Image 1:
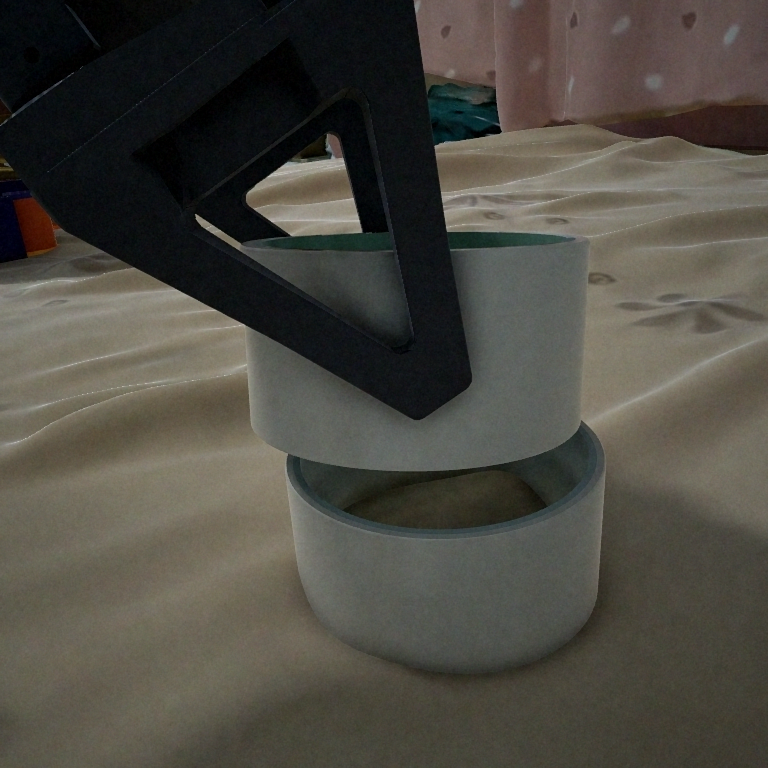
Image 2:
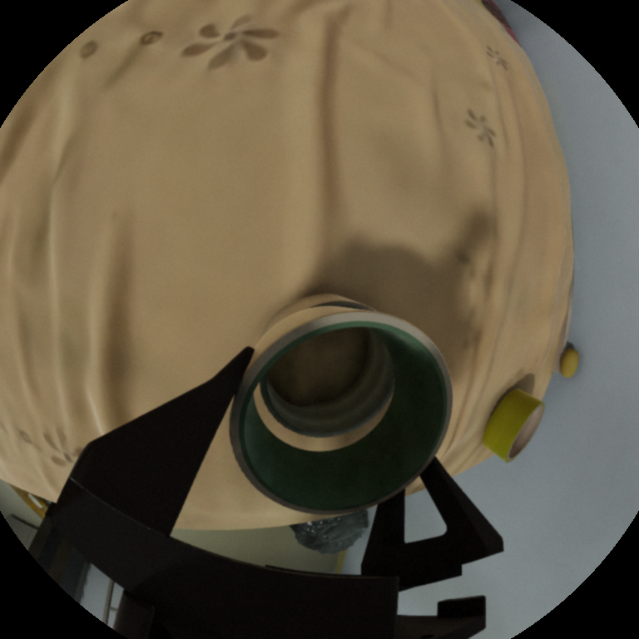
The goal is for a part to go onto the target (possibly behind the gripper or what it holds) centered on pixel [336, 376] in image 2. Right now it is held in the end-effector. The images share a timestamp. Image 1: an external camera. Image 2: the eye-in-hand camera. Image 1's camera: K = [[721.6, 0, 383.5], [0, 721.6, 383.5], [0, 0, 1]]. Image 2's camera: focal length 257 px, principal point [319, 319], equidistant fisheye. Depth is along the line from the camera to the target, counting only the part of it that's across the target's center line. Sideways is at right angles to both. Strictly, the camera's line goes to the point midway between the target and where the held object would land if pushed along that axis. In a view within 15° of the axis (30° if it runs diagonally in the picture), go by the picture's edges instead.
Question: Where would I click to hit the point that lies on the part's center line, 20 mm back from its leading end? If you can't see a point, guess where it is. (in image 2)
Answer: [337, 405]
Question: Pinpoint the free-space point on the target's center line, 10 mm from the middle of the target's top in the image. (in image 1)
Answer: [440, 413]
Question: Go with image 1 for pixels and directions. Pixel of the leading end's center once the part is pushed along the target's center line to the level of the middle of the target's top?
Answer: [415, 441]
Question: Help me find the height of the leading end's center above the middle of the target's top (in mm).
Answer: 9
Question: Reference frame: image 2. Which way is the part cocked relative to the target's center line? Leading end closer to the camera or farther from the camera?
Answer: farther
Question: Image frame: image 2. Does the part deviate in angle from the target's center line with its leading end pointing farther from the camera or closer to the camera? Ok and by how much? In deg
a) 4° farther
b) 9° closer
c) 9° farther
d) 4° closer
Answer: c
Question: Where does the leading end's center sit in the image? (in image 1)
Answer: [414, 412]
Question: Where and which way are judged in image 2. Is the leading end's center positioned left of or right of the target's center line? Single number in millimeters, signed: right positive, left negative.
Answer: -8
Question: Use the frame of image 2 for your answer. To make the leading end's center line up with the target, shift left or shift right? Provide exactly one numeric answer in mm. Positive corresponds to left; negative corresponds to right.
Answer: -8
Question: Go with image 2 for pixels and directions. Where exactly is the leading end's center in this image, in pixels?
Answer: [327, 390]
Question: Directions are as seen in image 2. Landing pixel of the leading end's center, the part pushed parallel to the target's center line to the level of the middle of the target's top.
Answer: [323, 383]
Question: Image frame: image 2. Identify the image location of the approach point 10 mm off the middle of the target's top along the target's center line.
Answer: [342, 384]
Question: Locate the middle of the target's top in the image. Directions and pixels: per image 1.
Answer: [441, 447]
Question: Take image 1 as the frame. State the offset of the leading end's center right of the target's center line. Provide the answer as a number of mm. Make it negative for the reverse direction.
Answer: -7
